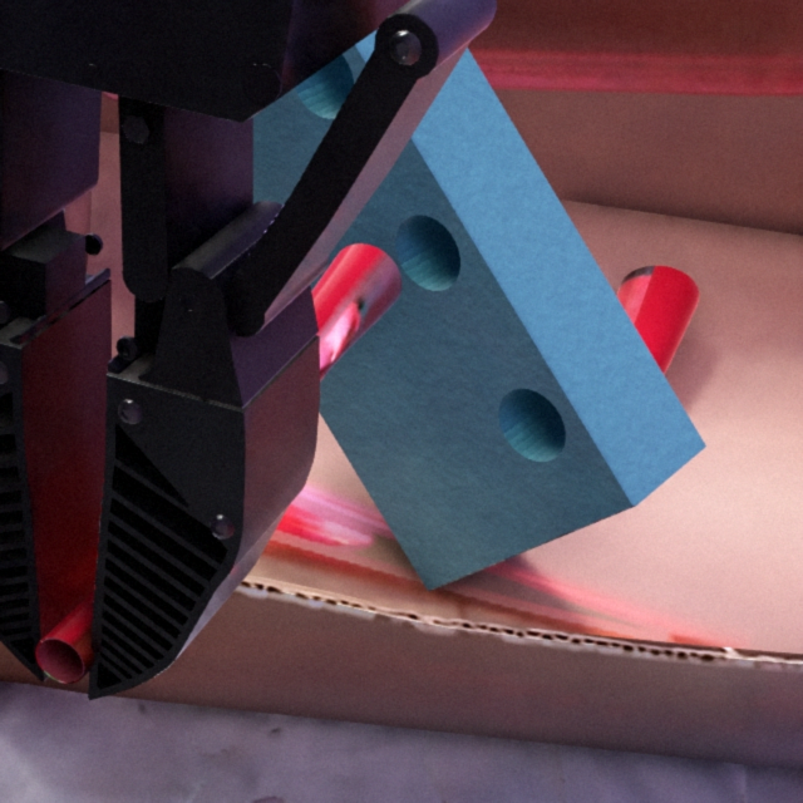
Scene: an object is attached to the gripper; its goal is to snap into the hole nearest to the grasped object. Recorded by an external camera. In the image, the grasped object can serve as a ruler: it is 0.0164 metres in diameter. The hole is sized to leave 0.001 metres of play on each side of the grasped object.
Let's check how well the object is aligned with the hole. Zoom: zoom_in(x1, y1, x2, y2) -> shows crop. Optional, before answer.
zoom_in(240, 80, 580, 420)
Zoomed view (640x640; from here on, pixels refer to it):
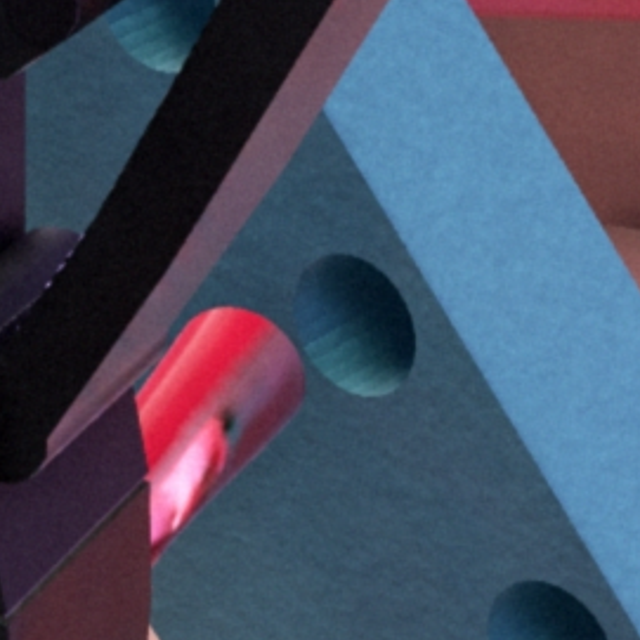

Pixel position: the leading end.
[241, 370]

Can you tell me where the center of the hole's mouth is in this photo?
[353, 325]

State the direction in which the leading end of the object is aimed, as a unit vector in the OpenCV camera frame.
[0.34, -0.52, 0.79]

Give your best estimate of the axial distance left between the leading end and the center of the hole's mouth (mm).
20.4

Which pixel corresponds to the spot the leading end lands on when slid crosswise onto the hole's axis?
[247, 387]

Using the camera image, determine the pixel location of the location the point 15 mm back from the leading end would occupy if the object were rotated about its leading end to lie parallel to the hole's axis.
[158, 417]

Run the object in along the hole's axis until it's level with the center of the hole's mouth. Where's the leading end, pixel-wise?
[347, 308]

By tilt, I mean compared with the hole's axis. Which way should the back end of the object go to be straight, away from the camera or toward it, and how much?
Away from the camera, 13 degrees.

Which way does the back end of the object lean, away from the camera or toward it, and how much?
Toward the camera, 13 degrees.

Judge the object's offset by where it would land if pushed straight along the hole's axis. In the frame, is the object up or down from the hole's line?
It's up from the line in the frame.

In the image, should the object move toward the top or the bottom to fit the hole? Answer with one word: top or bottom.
bottom

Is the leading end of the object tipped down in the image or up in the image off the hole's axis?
Up

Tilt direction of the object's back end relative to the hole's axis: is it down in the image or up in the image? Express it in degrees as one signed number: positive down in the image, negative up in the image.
13
